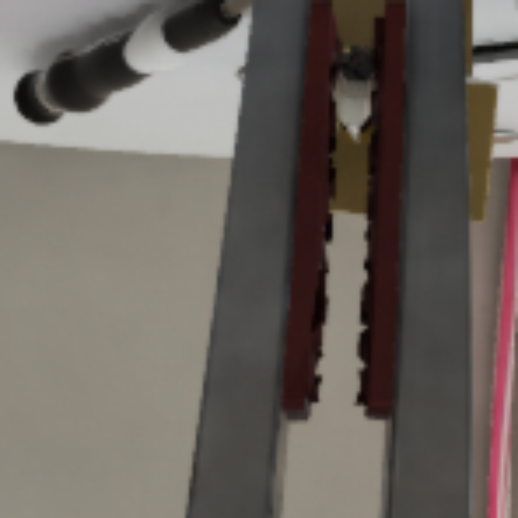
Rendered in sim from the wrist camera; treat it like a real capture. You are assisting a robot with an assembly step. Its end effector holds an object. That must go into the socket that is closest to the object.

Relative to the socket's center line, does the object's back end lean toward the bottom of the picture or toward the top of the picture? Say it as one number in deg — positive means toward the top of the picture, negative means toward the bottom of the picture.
21
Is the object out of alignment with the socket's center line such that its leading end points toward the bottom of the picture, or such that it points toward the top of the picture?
Down
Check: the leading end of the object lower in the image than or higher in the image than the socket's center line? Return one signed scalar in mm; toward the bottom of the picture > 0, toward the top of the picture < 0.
0
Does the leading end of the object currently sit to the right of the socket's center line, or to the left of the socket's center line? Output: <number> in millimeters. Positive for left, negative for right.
1
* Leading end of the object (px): (350, 130)
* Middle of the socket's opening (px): (356, 124)
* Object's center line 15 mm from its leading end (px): (354, 94)
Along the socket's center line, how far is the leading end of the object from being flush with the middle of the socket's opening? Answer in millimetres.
Hard to tell when looking along the axis: roughly 6 to 23 mm. A look from the side would help.
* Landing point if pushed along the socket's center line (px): (351, 121)
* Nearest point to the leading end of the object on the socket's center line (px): (356, 133)
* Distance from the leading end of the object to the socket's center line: 1 mm
